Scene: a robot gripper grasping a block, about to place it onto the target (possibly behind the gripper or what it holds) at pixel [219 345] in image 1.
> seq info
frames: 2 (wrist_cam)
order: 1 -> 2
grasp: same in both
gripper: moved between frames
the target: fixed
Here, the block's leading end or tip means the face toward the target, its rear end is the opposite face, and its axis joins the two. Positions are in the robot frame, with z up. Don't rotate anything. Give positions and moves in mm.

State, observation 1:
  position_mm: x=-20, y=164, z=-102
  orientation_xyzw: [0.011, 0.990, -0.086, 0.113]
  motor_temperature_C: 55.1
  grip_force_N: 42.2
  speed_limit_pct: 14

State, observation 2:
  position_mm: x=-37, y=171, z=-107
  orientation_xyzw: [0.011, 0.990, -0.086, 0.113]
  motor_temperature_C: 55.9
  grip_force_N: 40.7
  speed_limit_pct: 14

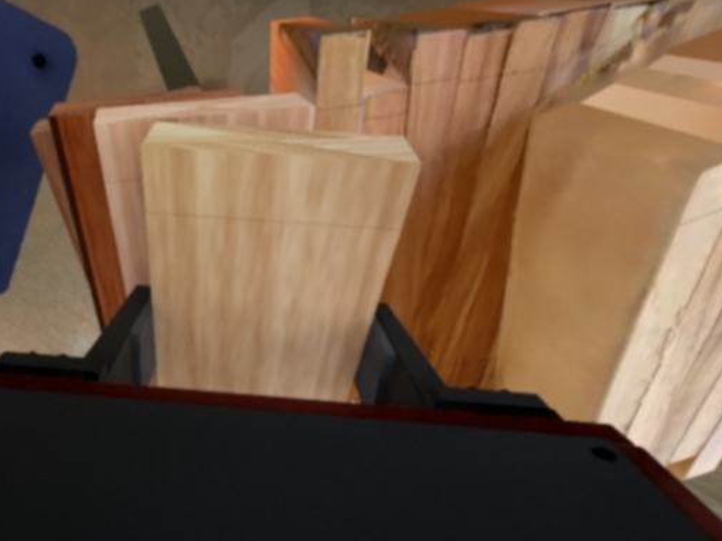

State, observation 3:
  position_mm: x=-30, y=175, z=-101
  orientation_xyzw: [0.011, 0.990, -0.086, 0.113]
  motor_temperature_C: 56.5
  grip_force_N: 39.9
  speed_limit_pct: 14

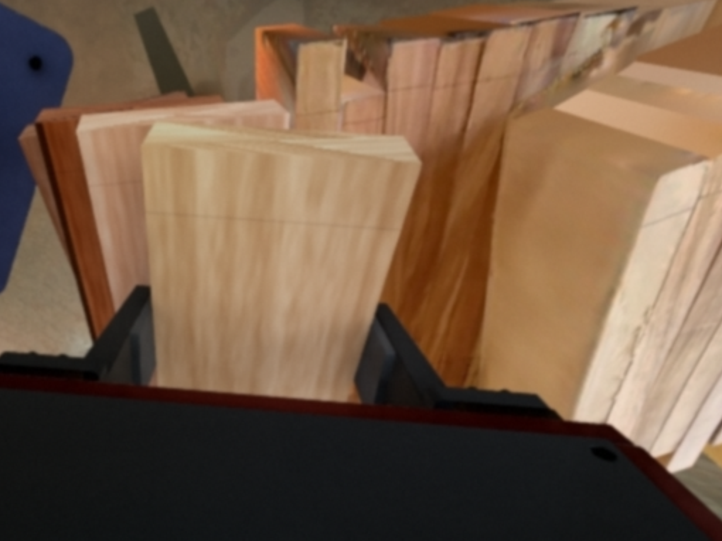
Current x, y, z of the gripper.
x=-30, y=175, z=-101

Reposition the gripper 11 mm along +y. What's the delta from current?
x=0, y=11, z=0
